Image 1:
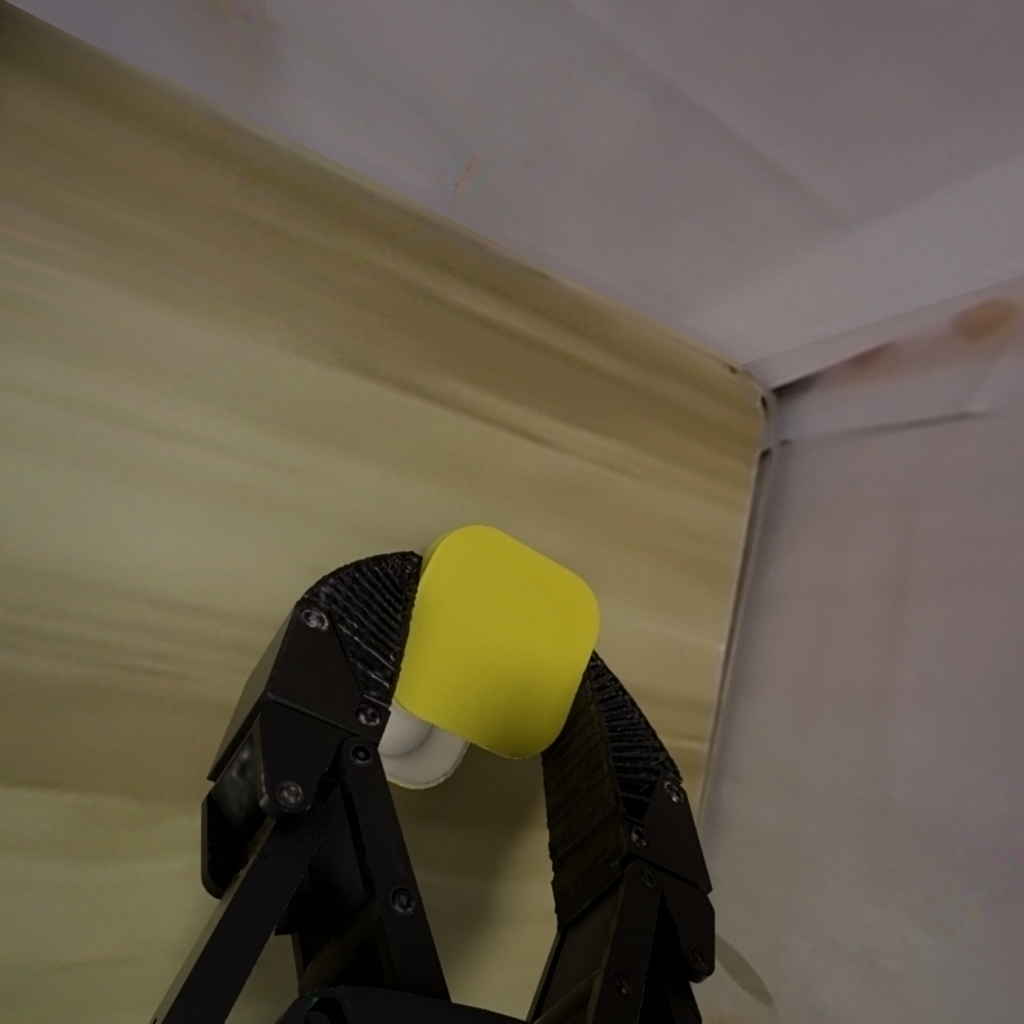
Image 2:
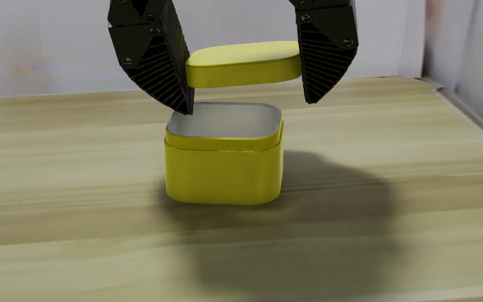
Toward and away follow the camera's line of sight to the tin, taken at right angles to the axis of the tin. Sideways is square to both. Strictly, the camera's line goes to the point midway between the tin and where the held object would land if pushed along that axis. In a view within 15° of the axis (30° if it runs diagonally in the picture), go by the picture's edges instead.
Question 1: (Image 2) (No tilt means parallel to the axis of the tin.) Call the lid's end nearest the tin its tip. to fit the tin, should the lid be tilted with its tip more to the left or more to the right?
left
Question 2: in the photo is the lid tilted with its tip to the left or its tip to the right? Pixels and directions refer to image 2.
right
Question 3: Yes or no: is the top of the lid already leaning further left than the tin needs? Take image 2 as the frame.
yes
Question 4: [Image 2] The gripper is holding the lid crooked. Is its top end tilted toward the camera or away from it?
away
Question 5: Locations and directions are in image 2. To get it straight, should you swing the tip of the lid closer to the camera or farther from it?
farther
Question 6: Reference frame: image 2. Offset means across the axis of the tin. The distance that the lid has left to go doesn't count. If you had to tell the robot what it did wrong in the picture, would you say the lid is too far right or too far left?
I'd say it's too far right.
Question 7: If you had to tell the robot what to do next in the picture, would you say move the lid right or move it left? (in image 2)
I'd say move it left.
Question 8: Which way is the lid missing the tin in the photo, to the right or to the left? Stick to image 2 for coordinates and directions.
It's missing it to the right.
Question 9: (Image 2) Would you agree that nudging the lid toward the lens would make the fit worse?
No
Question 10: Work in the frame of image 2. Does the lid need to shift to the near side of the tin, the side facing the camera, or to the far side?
near
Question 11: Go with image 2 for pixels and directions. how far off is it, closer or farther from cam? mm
farther, 21 mm
